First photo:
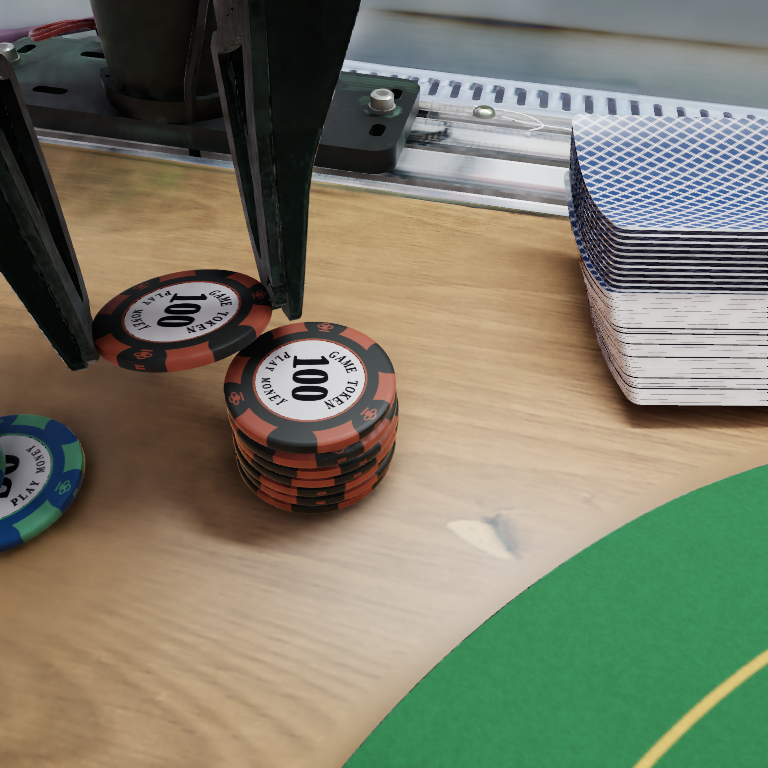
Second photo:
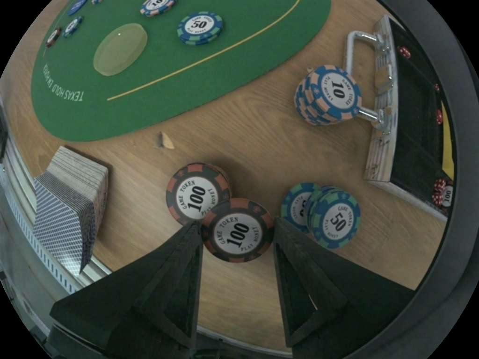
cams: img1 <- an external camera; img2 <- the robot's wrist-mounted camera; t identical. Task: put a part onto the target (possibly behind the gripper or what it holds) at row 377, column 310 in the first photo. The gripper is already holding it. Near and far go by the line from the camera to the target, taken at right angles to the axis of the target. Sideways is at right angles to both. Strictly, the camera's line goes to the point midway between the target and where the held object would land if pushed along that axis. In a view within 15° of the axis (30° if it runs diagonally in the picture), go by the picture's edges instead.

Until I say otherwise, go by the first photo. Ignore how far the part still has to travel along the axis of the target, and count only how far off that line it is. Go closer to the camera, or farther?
Closer.
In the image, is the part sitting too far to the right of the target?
No
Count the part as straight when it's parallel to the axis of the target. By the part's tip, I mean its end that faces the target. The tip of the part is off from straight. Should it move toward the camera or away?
away
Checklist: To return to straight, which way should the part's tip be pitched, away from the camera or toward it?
The tip should be pitched 10° away from the camera.
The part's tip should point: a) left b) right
a
